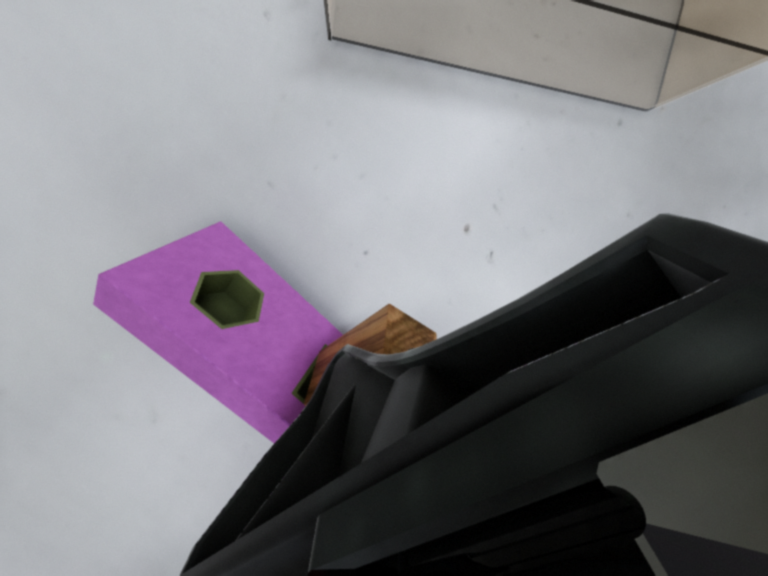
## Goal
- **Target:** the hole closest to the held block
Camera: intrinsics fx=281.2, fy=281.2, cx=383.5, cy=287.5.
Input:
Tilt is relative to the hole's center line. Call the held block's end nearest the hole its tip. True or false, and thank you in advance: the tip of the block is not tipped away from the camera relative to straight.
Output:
False
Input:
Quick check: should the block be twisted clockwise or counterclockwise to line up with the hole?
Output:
clockwise
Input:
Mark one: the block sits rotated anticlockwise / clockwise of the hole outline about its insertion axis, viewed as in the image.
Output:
anticlockwise
